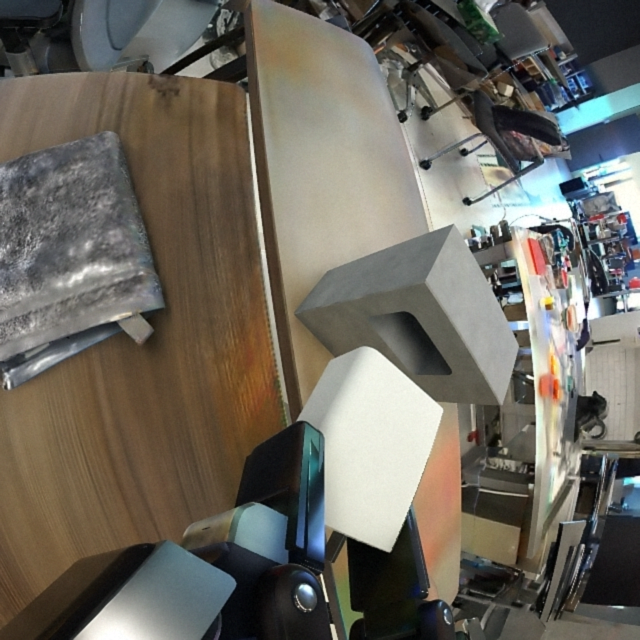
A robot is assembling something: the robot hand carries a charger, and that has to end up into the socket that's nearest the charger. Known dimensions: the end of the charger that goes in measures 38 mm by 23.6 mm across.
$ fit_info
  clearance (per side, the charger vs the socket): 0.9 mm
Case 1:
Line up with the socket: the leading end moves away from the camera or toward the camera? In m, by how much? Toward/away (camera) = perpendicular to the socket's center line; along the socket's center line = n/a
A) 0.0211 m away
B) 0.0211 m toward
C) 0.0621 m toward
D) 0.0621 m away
A
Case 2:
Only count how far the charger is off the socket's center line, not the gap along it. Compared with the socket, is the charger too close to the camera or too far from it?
Too close
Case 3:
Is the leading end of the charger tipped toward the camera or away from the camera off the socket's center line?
away
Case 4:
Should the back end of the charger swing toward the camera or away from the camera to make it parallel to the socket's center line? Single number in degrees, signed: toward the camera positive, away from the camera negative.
-4
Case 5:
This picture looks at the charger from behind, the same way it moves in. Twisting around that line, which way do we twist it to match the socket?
Clockwise.
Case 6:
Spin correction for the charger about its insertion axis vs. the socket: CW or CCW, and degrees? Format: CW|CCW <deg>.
CW 11
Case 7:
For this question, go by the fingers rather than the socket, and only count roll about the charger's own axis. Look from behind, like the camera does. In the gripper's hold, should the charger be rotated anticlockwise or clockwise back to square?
It should be rotated clockwise by 10 degrees.
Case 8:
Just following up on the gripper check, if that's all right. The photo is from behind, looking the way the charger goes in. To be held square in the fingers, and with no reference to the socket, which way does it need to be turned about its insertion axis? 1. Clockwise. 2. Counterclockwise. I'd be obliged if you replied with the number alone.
1
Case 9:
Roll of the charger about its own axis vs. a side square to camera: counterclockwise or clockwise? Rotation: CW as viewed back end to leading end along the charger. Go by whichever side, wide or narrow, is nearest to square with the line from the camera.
clockwise
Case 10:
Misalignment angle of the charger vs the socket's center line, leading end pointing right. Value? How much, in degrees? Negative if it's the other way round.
-6
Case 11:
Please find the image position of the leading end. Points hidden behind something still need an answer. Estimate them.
(388, 386)
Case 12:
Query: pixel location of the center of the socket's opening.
(411, 346)
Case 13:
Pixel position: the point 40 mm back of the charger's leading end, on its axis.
(335, 500)
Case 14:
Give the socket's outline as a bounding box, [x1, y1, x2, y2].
[364, 309, 456, 375]
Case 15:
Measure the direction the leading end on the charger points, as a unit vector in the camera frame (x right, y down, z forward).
[0.44, -0.72, 0.54]
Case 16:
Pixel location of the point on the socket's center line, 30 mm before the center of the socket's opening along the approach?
(379, 405)
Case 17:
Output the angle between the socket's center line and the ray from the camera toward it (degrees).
58°
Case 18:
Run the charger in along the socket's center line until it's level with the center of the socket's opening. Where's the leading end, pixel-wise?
(423, 319)
